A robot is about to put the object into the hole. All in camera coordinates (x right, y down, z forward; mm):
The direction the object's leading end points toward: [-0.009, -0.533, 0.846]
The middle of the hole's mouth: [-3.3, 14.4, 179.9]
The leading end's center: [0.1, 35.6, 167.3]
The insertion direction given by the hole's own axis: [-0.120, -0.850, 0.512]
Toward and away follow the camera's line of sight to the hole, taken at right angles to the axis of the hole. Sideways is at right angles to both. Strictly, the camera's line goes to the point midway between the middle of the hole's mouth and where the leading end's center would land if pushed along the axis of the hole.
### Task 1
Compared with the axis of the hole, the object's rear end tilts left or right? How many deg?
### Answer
5° left
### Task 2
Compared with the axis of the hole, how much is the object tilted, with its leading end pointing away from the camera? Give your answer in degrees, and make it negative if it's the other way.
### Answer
+27
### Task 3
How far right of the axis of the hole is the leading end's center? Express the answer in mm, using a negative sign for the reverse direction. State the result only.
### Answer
0
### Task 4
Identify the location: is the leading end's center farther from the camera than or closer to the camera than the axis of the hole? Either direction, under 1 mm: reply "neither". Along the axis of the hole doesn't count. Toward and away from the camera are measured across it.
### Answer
neither
